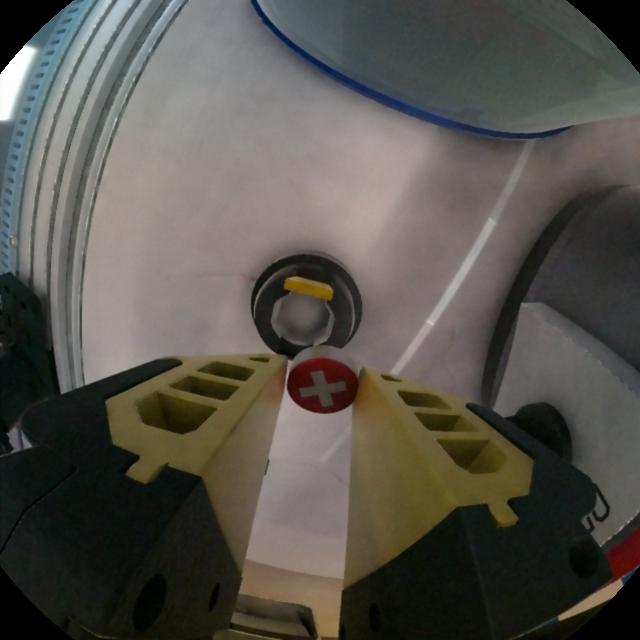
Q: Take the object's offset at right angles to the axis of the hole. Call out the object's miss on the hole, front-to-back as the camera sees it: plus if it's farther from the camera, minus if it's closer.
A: +0.8 mm
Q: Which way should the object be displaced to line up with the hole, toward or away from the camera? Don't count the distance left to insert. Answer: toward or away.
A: toward
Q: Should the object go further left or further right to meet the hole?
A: left
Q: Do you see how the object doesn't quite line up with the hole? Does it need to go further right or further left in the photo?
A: It needs to go further left.
